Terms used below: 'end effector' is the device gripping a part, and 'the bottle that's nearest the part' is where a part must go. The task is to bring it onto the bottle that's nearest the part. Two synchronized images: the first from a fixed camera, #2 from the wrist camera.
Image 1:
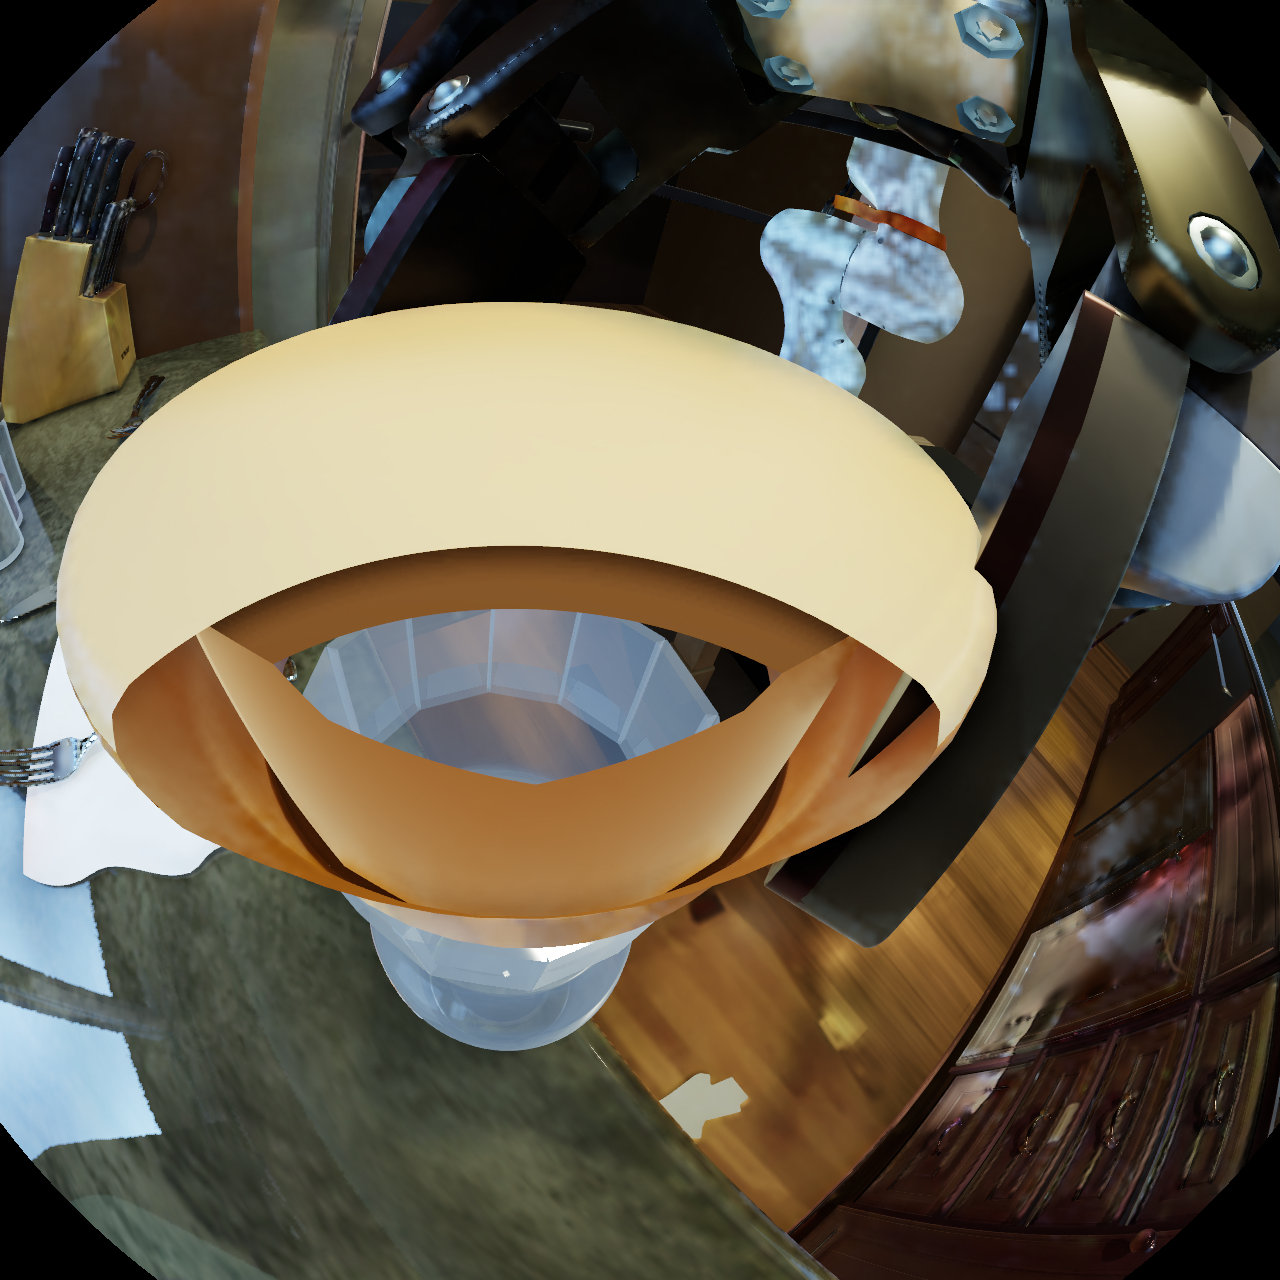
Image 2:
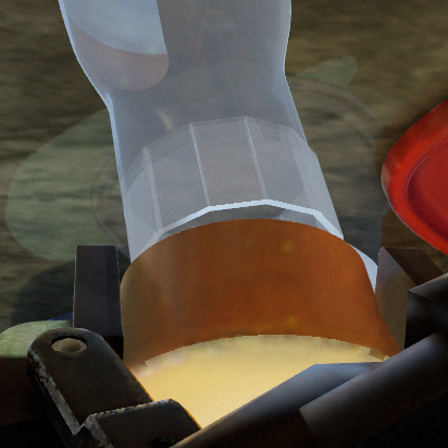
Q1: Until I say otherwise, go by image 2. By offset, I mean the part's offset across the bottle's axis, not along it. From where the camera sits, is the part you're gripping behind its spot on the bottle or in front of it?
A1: In front
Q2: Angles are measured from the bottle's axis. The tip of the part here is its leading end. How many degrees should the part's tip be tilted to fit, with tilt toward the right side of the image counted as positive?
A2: -5°
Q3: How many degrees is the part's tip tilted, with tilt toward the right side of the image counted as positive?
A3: 5°
